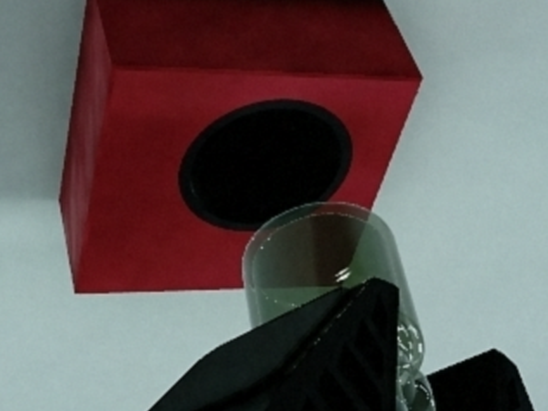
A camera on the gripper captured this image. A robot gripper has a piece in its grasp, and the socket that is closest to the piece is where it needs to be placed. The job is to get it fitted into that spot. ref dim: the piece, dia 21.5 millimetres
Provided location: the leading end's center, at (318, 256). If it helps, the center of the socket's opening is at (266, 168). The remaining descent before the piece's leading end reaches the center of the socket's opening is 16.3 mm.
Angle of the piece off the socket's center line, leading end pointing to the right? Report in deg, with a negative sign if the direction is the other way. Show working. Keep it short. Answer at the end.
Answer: Leading end at (318, 256)
10 mm back along its center line: (330, 310)
If it were straight, that would be at (338, 311)
The difference has a component of 7.4 px to the left
At about 7.58 px/mm, that's 7.4 / 7.58 = 1.0 mm
Its tail end leans asin(1.0 / 10) = 6° that way, so its leading end points to the right
Answer: 6
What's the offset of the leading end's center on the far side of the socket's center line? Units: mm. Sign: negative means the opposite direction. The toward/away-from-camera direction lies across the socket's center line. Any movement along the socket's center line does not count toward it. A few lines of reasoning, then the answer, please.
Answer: Leading end at (318, 256), socket at (266, 168)
Gap along the axis ≈ 16.3 mm
Pushed straight in, it lands at (289, 176)
Its miss has a component of 14.6 px further from the camera
Scale that way ≈ 4.79 px/mm
Offset = 14.6 / 4.79 = 3.0 mm
Answer: 3.0
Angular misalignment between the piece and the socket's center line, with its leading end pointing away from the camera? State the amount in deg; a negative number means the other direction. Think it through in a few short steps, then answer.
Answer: If it were straight, the piece would be seen about 50° from end-on
It's seen about 47° from end-on
Its tail end leans 50 - 47 = 3° nearer to the camera, so its leading end points further from the camera
Answer: 3
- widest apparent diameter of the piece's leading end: 156 px
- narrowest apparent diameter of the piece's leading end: 106 px
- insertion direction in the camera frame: [-0.27, -0.71, 0.65]
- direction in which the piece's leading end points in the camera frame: [-0.16, -0.70, 0.69]
